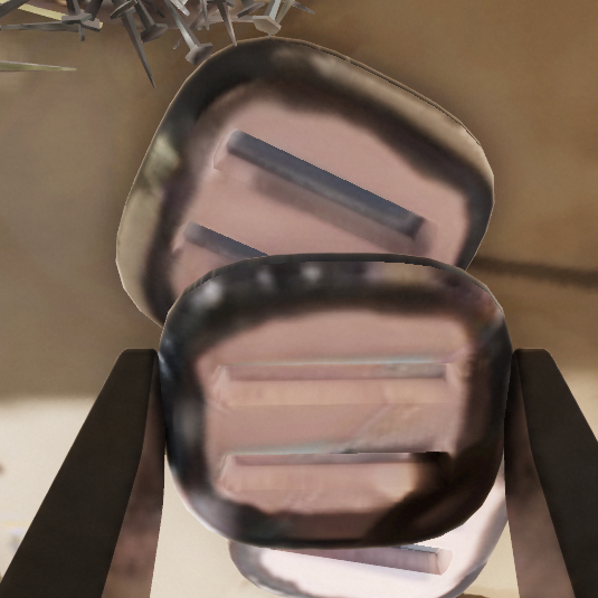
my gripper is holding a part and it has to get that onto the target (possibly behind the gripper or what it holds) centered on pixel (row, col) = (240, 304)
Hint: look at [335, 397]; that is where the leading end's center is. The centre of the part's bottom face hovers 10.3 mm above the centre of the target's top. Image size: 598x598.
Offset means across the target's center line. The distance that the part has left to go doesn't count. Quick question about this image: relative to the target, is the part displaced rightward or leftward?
It's displaced rightward.
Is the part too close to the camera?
No.
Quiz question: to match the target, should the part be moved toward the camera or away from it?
Toward it
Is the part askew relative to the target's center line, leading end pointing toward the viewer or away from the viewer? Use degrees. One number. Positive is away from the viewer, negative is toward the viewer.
0
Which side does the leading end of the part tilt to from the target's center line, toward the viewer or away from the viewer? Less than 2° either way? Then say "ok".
ok
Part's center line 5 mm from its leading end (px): [336, 420]
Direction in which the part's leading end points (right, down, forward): [-0.04, -0.56, 0.83]
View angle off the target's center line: 28°
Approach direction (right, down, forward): [-0.05, -0.57, 0.82]
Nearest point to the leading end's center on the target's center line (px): [304, 280]
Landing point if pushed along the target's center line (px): [333, 354]
